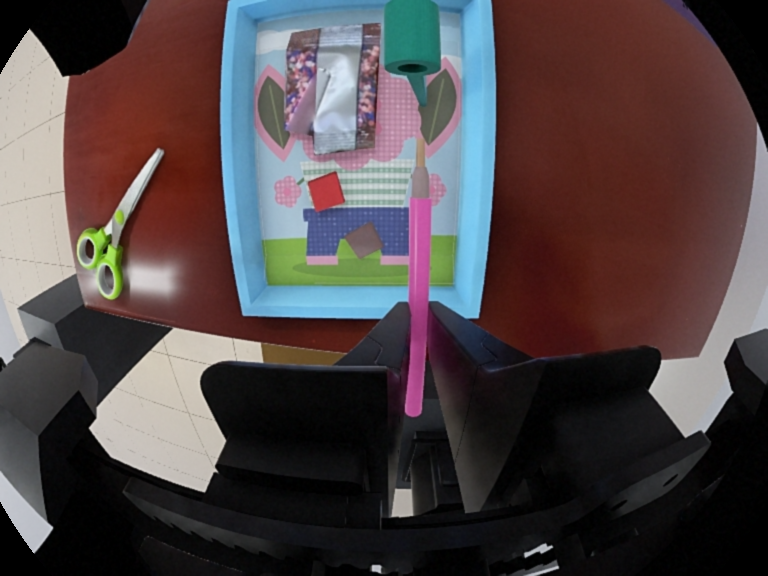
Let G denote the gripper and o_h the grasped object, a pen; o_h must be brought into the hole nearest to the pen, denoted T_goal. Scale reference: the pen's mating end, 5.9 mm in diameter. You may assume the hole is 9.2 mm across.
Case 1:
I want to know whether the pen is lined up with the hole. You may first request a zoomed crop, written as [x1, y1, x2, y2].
[300, 60, 500, 260]
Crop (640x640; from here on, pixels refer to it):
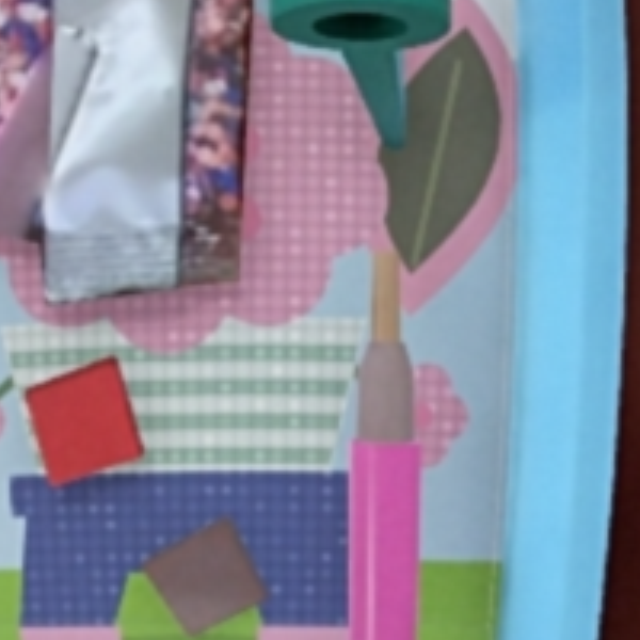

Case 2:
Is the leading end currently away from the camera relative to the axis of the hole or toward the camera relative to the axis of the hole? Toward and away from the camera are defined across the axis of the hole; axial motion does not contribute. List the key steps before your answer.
Leading end at (385, 252), hole at (360, 27)
Gap along the axis ≈ 22.9 mm
Pushed straight in, it lands at (384, 35)
Its miss has a component of 7.6 px away from the camera
Scale that way ≈ 2.99 px/mm
Offset = 7.6 / 2.99 = 2.5 mm
=> Away

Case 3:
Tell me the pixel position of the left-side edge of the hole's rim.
(311, 27)

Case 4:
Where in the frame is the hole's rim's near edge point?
(359, 12)

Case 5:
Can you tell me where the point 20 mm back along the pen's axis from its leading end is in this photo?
(385, 451)

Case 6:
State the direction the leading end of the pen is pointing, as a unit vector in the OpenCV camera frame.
[-0.01, -0.93, -0.37]

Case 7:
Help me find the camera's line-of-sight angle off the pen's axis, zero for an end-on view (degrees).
83

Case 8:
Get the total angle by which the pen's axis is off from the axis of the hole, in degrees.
2
